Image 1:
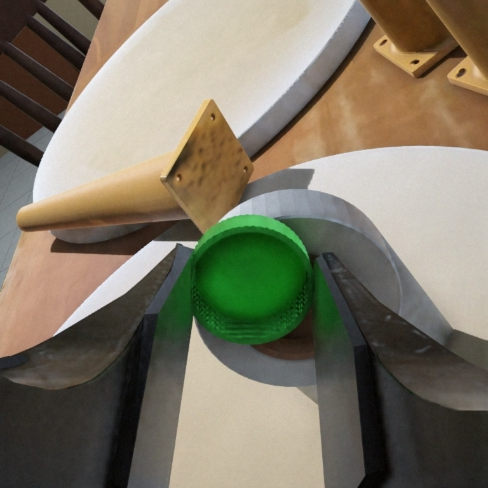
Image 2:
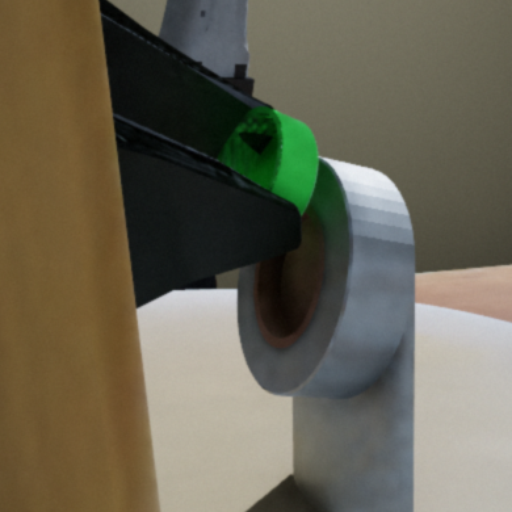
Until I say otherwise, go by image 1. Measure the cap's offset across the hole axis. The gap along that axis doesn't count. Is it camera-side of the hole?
Yes.

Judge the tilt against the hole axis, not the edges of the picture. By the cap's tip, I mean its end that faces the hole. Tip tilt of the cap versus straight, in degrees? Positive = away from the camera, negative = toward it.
+8.0°

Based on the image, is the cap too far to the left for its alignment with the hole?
Yes

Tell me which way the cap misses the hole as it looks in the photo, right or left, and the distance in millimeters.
Left, 12.5 millimeters
